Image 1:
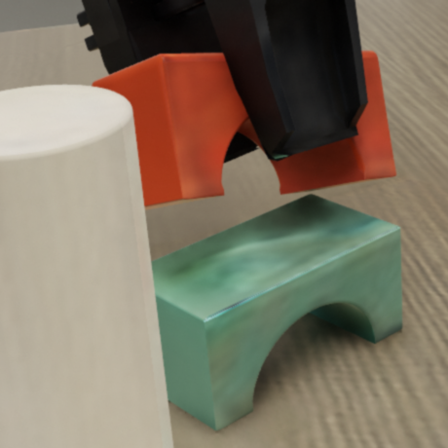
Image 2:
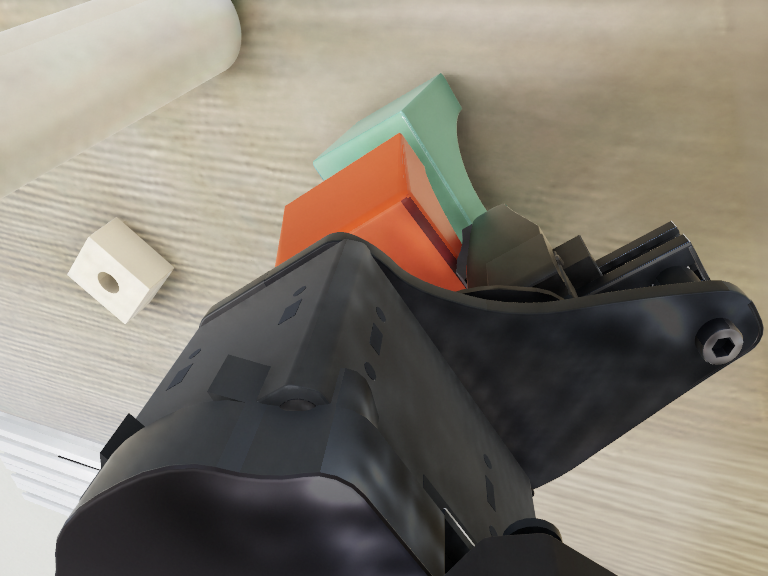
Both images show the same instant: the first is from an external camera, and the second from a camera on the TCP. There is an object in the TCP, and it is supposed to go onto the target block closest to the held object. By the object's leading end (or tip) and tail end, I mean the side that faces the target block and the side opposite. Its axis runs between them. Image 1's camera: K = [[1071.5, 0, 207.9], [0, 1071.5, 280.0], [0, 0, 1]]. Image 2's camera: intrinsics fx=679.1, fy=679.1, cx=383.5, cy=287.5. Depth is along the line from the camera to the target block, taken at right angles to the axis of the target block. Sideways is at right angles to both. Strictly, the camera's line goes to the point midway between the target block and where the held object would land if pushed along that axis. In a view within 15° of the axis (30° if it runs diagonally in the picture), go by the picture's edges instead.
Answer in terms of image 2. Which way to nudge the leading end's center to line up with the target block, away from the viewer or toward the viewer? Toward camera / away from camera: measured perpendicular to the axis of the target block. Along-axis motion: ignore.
Away

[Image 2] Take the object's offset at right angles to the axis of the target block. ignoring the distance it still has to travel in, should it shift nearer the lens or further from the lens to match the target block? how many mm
further from the lens, 2.3 mm

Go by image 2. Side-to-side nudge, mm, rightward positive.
-2.5 mm

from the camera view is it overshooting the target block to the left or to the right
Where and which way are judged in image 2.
to the right

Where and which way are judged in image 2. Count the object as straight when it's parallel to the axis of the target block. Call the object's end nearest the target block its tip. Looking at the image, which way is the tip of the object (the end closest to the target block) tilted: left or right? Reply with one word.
left

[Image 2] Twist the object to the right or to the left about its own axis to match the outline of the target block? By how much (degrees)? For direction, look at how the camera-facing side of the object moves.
2° left

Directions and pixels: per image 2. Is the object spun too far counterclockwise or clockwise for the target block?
Clockwise

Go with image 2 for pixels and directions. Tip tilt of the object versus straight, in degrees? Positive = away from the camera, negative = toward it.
+14°

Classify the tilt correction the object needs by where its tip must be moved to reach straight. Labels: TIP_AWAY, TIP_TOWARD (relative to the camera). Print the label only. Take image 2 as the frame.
TIP_TOWARD
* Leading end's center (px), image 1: (255, 195)
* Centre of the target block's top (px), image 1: (264, 248)
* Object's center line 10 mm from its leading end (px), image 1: (249, 150)
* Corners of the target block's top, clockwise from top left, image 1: (118, 273), (311, 191), (404, 225), (204, 320)
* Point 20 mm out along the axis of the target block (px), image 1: (258, 167)
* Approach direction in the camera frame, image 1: [0.08, 0.88, 0.46]
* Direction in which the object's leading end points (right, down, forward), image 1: [0.13, 0.99, 0.04]
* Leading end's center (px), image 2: (413, 263)
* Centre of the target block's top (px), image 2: (418, 238)
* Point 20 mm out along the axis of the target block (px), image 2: (388, 281)
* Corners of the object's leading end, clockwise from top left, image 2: (283, 205), (399, 130), (528, 313), (425, 368)
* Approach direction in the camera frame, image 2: [0.39, -0.56, 0.74]
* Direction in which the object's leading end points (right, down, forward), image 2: [-0.04, -0.57, 0.82]
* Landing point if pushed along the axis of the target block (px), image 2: (430, 237)
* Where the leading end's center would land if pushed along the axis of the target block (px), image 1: (258, 243)

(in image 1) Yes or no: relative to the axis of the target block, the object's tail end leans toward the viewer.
No

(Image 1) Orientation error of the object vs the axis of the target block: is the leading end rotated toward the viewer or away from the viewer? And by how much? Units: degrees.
25° toward

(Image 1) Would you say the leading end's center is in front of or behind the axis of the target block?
Behind

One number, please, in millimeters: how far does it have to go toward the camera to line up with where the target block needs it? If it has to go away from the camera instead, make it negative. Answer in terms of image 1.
+3.2 mm
